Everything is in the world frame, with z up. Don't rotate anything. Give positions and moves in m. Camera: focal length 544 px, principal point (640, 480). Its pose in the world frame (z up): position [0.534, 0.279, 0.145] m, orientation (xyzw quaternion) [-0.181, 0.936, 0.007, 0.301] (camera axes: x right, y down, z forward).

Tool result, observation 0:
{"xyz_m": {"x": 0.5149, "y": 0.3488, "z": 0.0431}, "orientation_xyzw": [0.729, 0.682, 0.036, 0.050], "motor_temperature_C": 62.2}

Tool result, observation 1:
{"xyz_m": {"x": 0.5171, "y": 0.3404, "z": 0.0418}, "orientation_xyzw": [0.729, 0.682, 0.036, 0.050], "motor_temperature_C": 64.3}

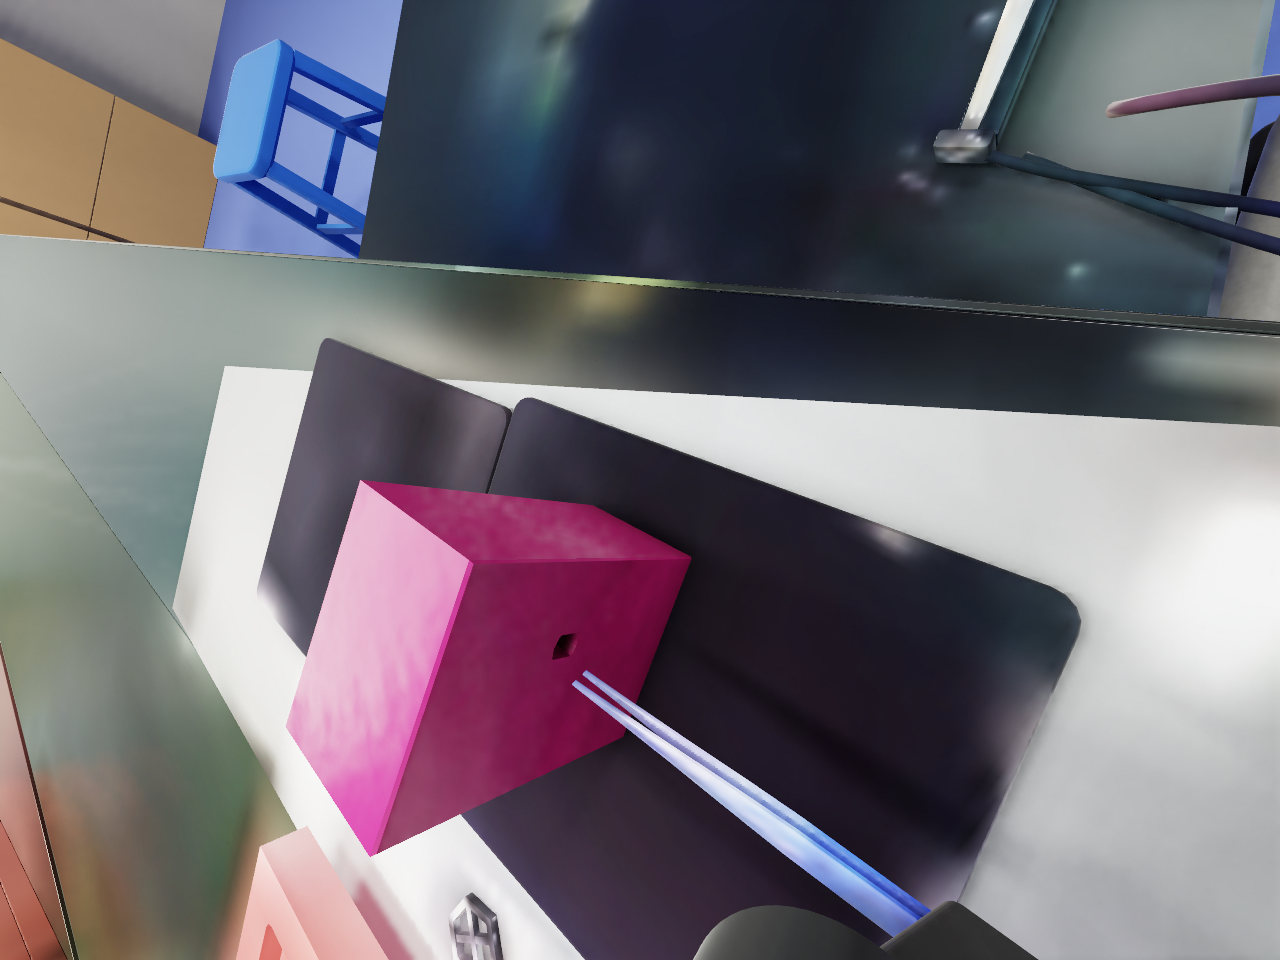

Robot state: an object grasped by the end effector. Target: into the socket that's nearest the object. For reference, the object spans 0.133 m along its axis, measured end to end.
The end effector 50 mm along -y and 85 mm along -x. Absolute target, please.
{"x": 0.4321, "y": 0.2904, "z": 0.0418}
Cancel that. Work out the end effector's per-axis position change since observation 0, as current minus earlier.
{"x": 0.0022, "y": -0.0084, "z": -0.0013}
